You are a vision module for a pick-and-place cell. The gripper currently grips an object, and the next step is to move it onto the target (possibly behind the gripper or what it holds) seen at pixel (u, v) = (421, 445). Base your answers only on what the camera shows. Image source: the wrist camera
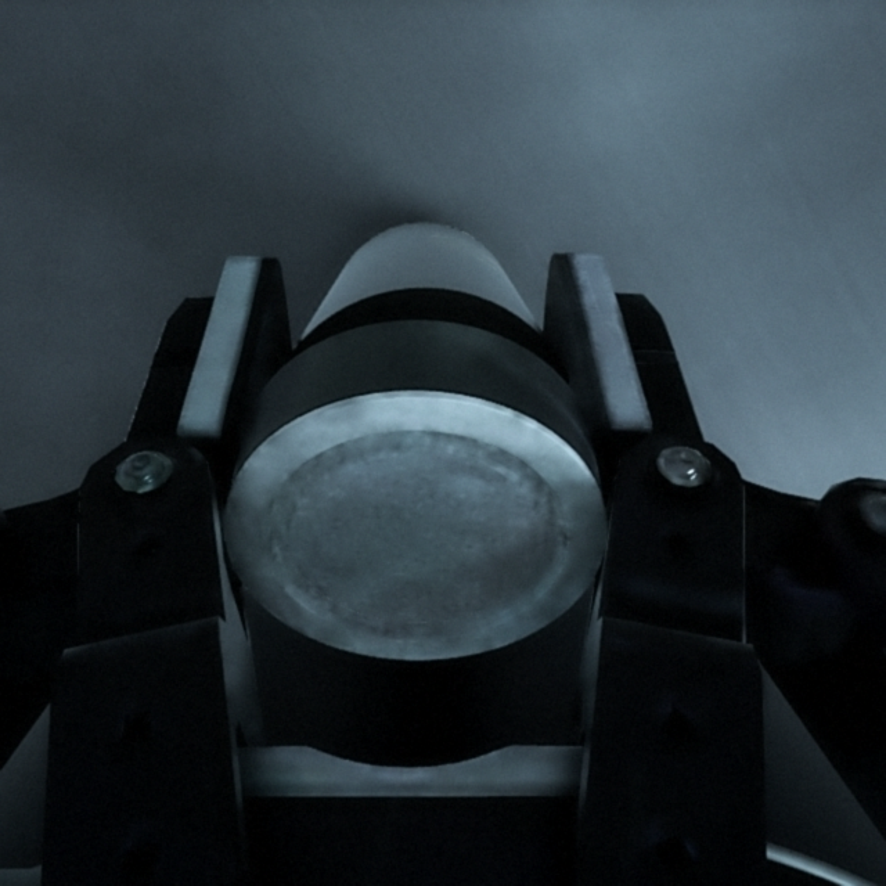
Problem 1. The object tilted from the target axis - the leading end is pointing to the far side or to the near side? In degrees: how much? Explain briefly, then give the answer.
If it were straight, the object would be seen about 21° from end-on
It's seen about 42° from end-on
Its tail end leans 42 - 21 = 21° to the far side, so its leading end points to the near side
=> Near side, 21°
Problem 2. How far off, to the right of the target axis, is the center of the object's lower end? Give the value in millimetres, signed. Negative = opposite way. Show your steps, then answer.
Leading end at [417, 466], target at [421, 445]
Gap along the axis ≈ 7.9 mm
Pushed straight on, it lands at [418, 444]
Its miss has a component of 3.2 px left
Scale that way ≈ 7.89 px/mm
Offset = 3.2 / 7.89 = 0.4 mm
=> -0.4
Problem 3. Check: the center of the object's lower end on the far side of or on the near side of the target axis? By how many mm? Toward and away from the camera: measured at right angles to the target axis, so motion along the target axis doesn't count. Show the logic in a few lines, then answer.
Leading end at [417, 466], target at [421, 445]
Gap along the axis ≈ 7.9 mm
Pushed straight on, it lands at [418, 444]
Its miss has a component of 0.8 px to the near side
Scale that way ≈ 7.44 px/mm
Offset = 0.8 / 7.44 = 0.1 mm
=> Near side, 0.1 mm
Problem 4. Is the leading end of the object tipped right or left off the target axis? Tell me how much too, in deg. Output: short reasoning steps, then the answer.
Leading end at [417, 466]
10 mm back along its center line: [415, 528]
If it were straight, that would be at [416, 499]
The difference has a component of 0.3 px left
At about 9.24 px/mm, that's 0.3 / 9.24 = 0.0 mm
Its tail end leans asin(0.0 / 10) = 0° that way
=> 0°
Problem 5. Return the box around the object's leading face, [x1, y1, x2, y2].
[244, 320, 591, 579]
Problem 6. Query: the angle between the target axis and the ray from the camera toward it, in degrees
19°
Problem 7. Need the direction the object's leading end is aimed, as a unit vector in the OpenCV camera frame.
[0.00, -0.65, 0.76]
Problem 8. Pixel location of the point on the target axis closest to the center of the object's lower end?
[421, 467]
